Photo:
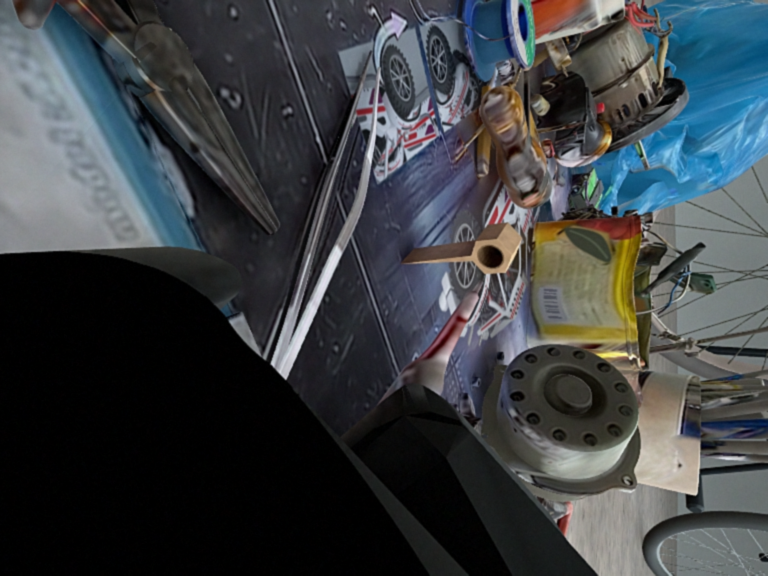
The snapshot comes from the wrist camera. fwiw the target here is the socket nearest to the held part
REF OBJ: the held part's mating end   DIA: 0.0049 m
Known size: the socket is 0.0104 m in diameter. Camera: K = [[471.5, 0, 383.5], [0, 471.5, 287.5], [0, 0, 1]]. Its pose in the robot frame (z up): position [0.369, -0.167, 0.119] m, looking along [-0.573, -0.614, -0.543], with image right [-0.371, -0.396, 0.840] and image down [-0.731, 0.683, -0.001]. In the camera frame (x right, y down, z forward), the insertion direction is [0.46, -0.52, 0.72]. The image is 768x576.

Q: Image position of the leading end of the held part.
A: x=481, y=281

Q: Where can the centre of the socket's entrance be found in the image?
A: x=490, y=257

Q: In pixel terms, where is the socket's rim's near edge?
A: x=496, y=247

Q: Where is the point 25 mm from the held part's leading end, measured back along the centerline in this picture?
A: x=460, y=317

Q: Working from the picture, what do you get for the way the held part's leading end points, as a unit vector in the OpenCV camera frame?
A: [0.45, -0.52, 0.73]

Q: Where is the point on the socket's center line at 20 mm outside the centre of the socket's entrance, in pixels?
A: x=475, y=280

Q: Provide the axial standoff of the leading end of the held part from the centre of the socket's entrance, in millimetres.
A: 21 mm

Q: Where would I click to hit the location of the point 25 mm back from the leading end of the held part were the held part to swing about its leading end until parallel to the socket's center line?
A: x=458, y=317

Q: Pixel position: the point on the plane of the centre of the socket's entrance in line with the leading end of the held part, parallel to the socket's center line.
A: x=497, y=256

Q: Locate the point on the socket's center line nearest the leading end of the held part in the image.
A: x=474, y=282

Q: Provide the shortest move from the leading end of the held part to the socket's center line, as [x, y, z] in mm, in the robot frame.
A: [-0.2, 0.1, -2.9]

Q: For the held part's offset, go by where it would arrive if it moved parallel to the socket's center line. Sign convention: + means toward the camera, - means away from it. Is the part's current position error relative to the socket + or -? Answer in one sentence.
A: The error is +.

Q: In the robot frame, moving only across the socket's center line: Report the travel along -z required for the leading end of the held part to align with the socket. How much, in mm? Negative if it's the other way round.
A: 3

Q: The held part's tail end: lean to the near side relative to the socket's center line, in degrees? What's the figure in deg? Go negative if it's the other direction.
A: 0

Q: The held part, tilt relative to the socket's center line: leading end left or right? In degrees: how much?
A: Left, 1 deg

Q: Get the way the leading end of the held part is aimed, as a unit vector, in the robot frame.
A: [-0.20, -0.98, -0.02]
